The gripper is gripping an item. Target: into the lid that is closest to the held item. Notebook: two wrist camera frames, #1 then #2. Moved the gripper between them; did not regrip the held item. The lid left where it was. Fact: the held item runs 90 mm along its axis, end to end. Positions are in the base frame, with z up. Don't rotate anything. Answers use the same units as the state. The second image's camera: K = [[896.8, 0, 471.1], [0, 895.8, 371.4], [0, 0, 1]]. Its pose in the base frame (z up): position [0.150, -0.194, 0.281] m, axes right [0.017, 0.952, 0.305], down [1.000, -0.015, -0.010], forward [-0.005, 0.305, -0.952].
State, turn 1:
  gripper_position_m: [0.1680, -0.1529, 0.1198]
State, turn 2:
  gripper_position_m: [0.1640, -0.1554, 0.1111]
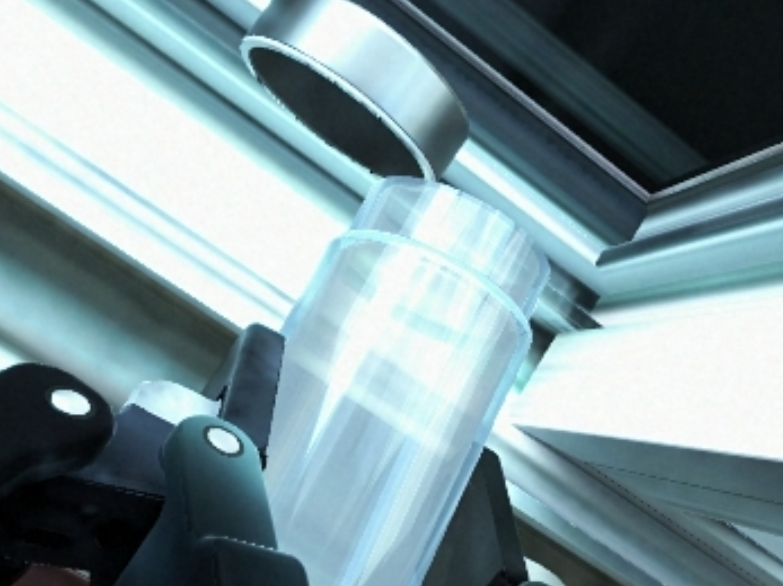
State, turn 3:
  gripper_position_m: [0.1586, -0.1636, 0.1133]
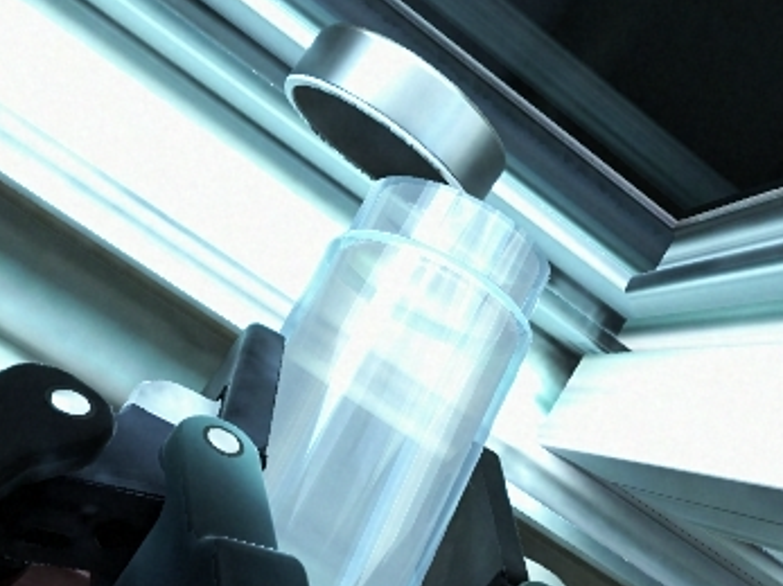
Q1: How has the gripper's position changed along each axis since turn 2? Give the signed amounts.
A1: [-0.0054, -0.0082, 0.0022]
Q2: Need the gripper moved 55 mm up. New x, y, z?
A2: [0.1586, -0.1636, 0.1683]
